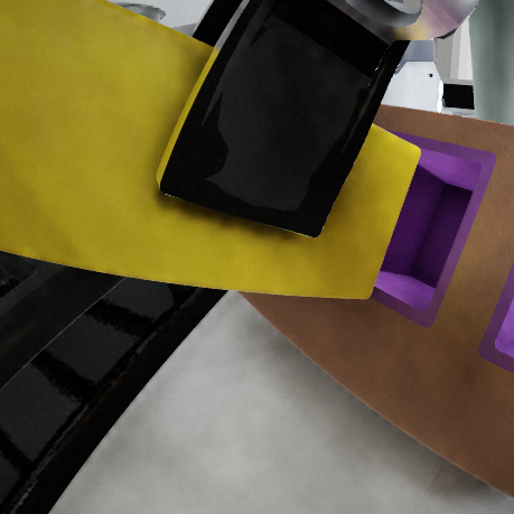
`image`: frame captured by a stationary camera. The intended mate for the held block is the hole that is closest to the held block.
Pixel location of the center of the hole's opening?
[398, 216]
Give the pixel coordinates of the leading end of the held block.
[352, 206]
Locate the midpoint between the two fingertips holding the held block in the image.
[210, 187]
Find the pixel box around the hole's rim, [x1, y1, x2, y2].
[329, 138, 483, 313]
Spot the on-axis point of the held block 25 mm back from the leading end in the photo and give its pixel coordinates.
[240, 174]
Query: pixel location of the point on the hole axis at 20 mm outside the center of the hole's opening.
[331, 188]
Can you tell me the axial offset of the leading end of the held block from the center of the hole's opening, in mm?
7.5
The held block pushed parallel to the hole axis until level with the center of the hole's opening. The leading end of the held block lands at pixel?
[375, 215]
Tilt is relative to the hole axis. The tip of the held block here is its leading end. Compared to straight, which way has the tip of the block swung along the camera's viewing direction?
Toward the camera
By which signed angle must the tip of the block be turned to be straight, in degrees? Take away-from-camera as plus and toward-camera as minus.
+5°
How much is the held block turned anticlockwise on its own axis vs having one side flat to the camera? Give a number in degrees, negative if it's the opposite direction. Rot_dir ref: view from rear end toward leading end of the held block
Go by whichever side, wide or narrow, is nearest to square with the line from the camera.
-6
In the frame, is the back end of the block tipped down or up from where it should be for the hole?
down
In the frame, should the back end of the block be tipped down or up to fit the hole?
up
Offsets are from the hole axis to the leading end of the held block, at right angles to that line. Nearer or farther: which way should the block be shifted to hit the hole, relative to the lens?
Nearer
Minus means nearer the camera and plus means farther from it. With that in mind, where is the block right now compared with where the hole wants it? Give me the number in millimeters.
+6.0 mm
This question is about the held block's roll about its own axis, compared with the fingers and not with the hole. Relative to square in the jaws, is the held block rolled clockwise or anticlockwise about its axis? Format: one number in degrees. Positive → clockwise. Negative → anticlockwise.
-1
